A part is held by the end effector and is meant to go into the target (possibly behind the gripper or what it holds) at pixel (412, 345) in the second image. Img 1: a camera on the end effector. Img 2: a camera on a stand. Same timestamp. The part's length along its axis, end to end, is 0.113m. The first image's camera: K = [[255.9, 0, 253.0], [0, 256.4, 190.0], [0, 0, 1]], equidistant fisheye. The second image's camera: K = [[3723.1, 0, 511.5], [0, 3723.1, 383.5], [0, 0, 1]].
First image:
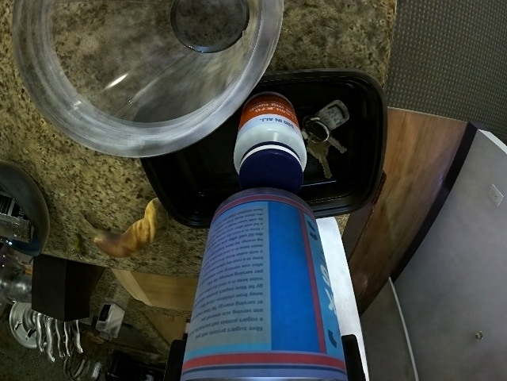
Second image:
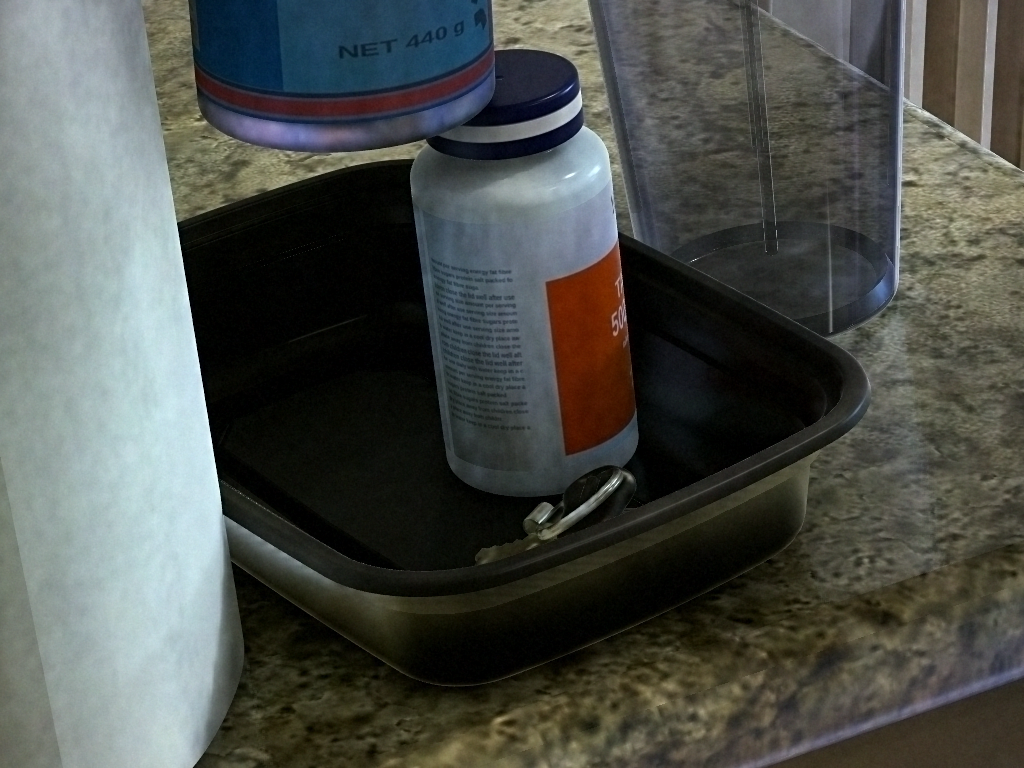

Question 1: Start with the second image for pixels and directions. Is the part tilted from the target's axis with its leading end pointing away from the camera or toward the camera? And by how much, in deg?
toward, 1°

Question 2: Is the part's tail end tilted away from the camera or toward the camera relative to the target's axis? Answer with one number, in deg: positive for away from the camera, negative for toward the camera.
1

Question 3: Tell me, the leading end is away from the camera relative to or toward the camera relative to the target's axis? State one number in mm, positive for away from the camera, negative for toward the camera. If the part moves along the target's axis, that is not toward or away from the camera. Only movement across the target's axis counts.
-4.3

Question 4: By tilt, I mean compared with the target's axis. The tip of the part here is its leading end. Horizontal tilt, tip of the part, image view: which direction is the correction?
Right

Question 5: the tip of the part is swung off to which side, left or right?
left
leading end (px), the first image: (263, 229)
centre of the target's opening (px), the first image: (262, 163)
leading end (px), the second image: (347, 99)
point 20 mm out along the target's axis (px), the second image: (403, 274)
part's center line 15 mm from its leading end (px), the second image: (343, 41)
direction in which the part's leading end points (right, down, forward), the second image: [0.05, 0.90, 0.43]
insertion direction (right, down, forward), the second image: [0.11, 0.89, 0.45]
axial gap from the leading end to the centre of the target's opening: 70.4 mm
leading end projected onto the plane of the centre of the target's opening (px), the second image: (383, 356)
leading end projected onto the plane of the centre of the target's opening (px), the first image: (263, 171)

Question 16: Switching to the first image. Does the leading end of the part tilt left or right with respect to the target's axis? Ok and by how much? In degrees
left, 1°
